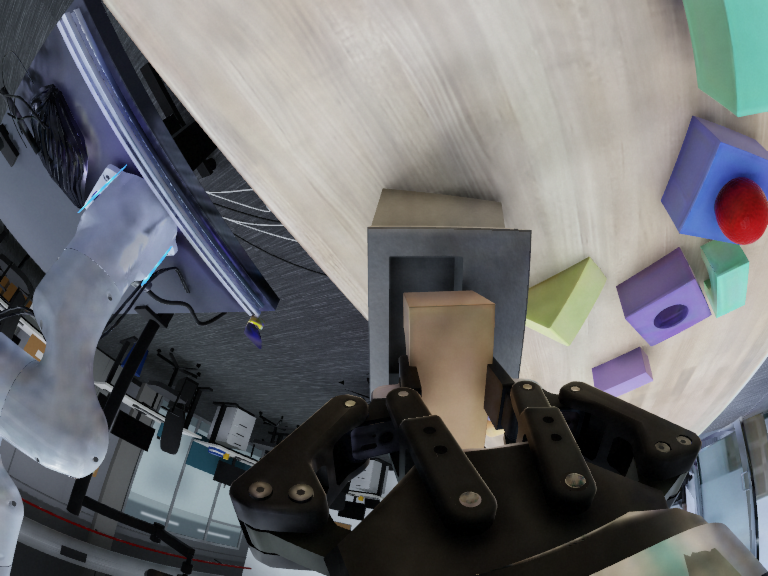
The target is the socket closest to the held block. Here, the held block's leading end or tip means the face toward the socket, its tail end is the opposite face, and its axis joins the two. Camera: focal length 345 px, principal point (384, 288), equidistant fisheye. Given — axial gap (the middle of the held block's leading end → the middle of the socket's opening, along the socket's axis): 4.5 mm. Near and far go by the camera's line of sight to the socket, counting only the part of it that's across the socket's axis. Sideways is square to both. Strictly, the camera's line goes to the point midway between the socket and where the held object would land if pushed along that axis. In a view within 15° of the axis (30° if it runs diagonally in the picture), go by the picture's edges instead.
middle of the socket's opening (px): (424, 327)
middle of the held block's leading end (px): (437, 358)
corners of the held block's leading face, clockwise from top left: (402, 292), (472, 290), (466, 415), (403, 419)
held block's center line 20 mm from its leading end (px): (443, 372)
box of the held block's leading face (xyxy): [402, 290, 472, 419]
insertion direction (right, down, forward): [0.01, -0.19, 0.98]
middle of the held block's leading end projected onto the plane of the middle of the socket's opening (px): (436, 355)
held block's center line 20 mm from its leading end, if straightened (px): (442, 373)

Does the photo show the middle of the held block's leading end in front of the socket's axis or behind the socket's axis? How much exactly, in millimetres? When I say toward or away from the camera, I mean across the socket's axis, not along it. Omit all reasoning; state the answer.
18.1 mm behind

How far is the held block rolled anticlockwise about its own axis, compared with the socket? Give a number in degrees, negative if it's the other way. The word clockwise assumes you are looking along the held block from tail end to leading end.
1.2

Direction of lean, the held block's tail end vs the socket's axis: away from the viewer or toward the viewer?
toward
